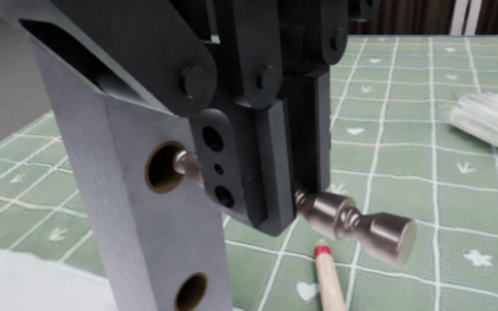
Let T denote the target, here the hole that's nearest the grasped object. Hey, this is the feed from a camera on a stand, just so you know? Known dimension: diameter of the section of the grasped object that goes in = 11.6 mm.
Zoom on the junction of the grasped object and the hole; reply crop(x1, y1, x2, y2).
crop(120, 100, 230, 210)
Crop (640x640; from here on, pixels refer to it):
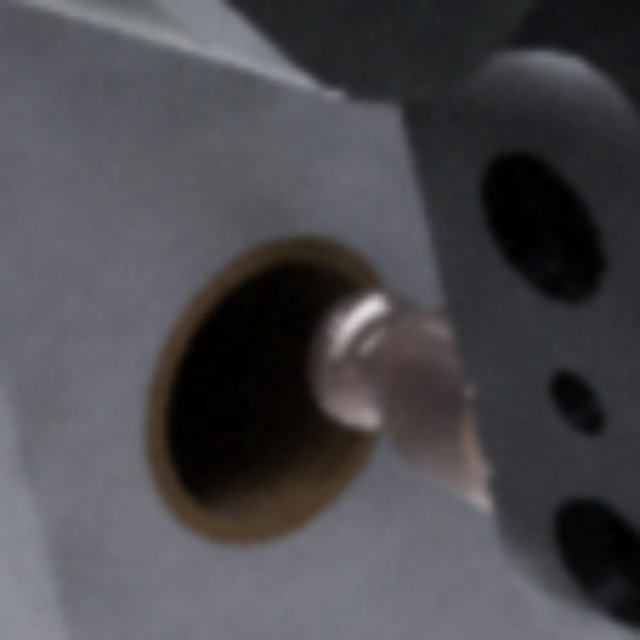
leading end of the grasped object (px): (357, 352)
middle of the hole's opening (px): (278, 392)
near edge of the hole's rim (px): (181, 352)
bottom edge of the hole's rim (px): (221, 519)
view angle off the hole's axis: 44°
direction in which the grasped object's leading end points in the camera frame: [-0.75, -0.23, 0.62]
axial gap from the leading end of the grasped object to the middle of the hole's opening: 5.5 mm
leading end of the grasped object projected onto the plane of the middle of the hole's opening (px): (297, 326)
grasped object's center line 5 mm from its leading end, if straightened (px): (414, 376)

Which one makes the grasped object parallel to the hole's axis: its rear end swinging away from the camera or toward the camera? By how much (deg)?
away, 3°
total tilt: 3°
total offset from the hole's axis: 4.2 mm
